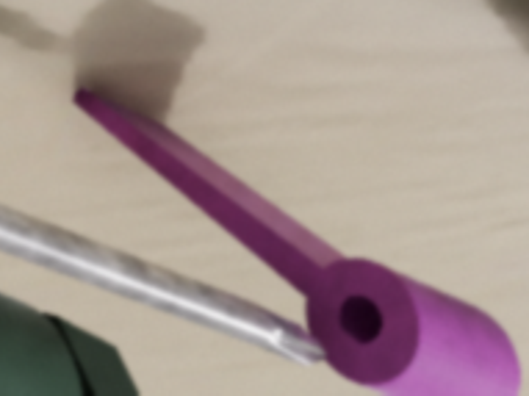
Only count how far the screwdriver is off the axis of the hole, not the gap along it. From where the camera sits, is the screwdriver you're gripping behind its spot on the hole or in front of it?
Behind
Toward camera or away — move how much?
4.1 mm toward the camera.
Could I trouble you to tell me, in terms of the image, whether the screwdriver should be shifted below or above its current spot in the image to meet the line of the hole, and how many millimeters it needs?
Above, 6.7 mm
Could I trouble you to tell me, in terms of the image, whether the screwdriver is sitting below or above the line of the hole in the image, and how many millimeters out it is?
Below, 6.7 mm
